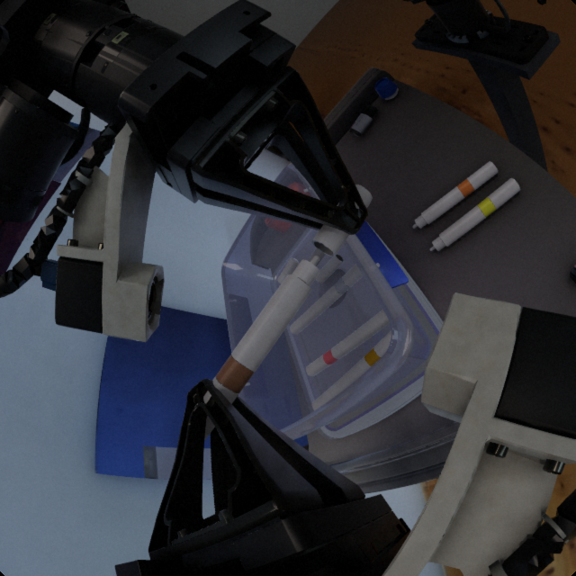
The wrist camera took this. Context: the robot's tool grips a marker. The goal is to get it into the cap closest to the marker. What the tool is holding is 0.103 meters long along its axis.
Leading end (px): [318, 256]
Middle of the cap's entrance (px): [323, 248]
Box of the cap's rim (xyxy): [313, 241, 333, 255]
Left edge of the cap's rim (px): [313, 242]
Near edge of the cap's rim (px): [325, 246]
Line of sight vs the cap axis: 75 degrees
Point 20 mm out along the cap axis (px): [299, 283]
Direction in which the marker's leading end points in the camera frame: [0.57, -0.80, 0.18]
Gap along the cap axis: 4.5 mm
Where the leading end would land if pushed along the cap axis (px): [323, 248]
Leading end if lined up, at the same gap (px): [318, 256]
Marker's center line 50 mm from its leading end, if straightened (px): [257, 343]
